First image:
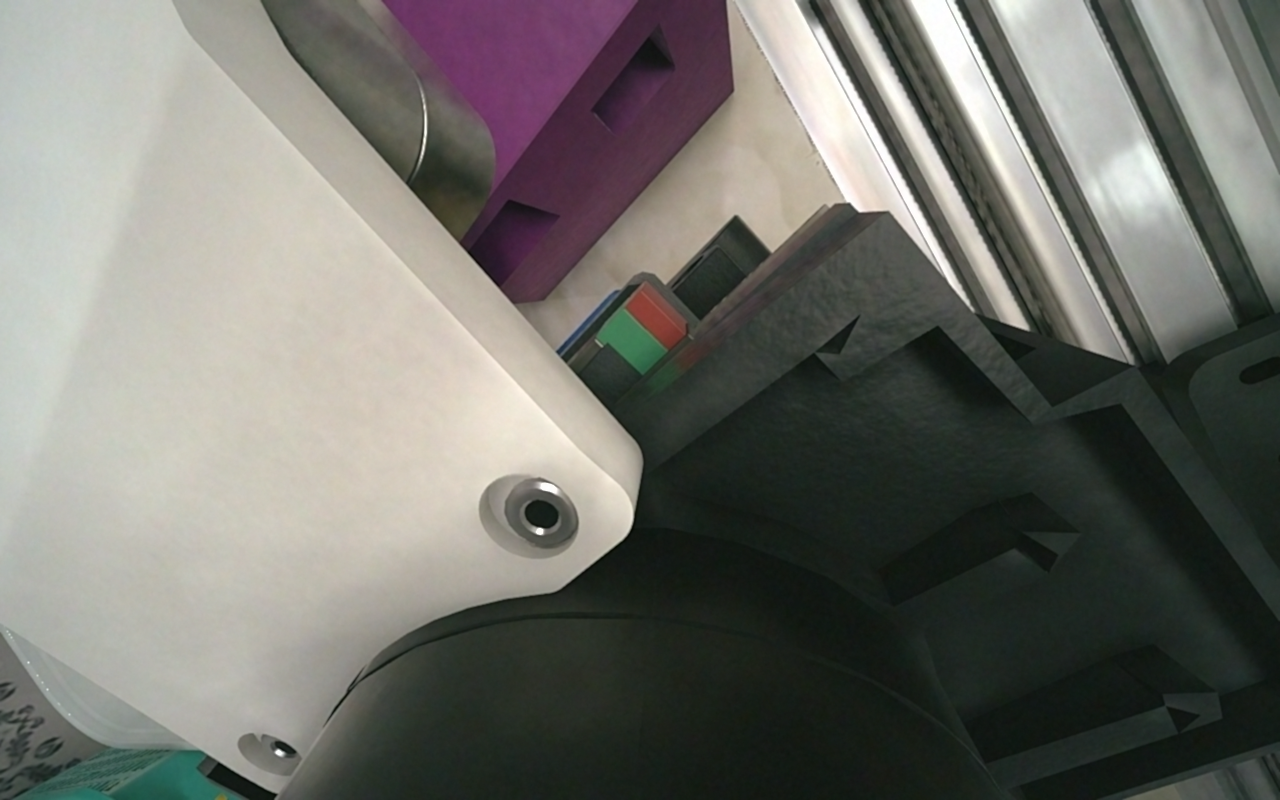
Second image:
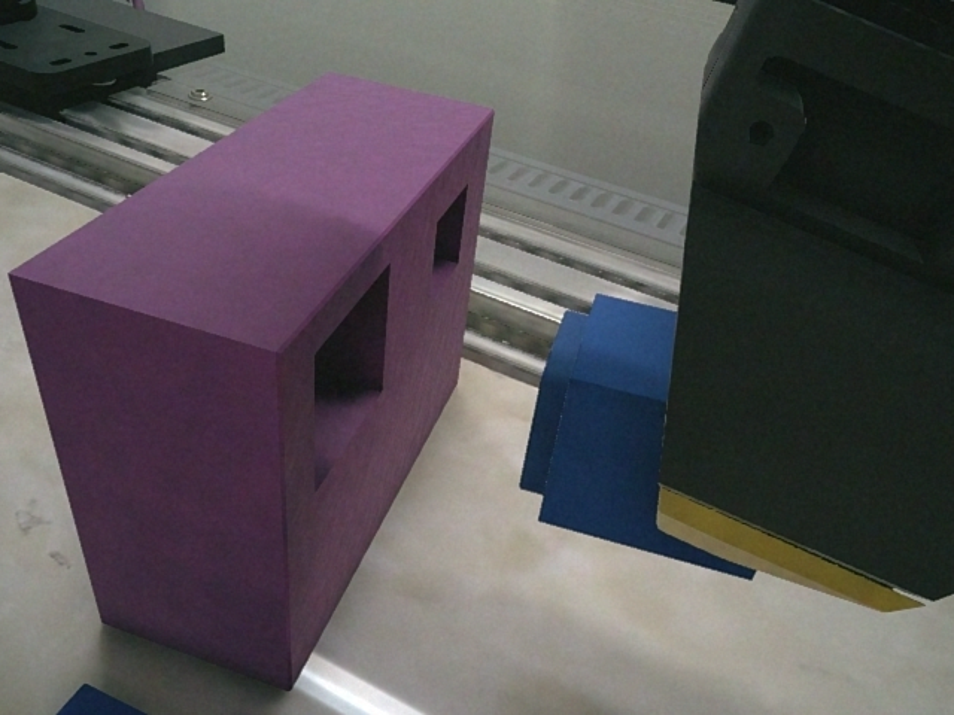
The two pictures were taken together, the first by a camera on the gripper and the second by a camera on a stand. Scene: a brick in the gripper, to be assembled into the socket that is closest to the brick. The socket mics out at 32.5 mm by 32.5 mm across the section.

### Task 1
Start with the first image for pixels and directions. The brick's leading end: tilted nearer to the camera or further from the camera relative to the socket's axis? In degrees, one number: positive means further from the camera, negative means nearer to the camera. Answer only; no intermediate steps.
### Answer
1.3
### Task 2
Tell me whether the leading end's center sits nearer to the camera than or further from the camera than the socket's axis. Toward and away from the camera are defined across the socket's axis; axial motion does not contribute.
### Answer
nearer
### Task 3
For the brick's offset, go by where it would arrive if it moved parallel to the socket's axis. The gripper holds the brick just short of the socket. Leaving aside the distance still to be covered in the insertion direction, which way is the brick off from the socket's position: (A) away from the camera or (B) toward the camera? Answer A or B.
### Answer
B
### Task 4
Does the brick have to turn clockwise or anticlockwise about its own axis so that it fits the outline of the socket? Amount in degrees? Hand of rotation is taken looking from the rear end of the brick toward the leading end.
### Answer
4.1° anticlockwise
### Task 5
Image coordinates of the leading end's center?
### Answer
x=595, y=322
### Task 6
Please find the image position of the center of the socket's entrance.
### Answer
x=504, y=249
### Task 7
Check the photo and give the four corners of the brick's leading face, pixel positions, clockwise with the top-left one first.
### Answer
x=615, y=287, x=636, y=291, x=580, y=349, x=548, y=358
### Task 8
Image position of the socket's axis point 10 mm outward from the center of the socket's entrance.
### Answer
x=526, y=275
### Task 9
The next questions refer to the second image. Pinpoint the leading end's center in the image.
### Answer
x=542, y=397
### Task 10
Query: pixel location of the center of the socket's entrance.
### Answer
x=353, y=375
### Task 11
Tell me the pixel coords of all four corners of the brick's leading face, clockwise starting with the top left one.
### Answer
x=567, y=303, x=543, y=414, x=516, y=496, x=540, y=375
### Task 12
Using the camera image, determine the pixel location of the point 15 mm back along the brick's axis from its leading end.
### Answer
x=621, y=417
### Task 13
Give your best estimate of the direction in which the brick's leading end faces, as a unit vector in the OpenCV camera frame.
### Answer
[-0.96, -0.24, 0.15]
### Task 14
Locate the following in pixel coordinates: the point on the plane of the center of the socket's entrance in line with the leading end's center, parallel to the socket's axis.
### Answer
x=368, y=347
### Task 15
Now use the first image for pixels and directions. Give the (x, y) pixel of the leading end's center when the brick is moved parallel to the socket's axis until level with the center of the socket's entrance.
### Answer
x=514, y=232
